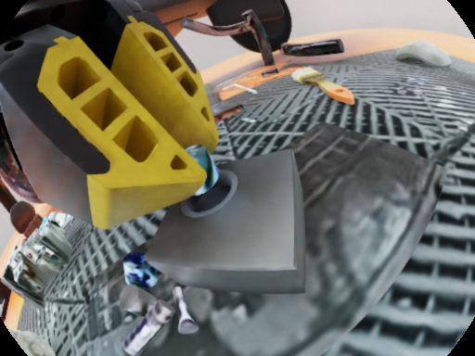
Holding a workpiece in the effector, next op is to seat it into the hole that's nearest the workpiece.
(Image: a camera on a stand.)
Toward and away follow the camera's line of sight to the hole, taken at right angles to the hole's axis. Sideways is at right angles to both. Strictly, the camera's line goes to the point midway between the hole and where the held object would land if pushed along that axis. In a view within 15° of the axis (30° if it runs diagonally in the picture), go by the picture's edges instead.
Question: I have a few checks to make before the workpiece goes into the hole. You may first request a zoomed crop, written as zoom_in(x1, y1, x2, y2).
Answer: zoom_in(160, 140, 260, 240)
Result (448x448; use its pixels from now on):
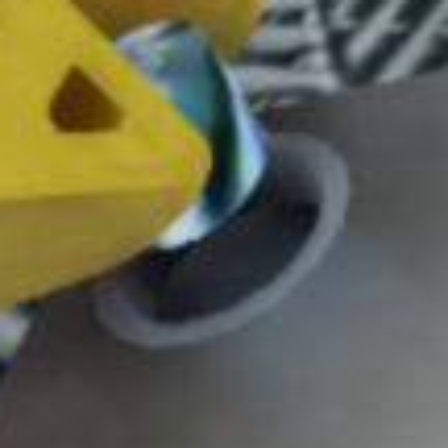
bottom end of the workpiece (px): (187, 186)
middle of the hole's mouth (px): (214, 229)
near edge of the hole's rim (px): (257, 292)
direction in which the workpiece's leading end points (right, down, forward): [0.37, 0.70, 0.61]
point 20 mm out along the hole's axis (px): (106, 67)
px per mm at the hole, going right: 10.3
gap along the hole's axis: 4.7 mm
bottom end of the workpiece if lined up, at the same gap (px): (191, 195)
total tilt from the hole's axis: 2°
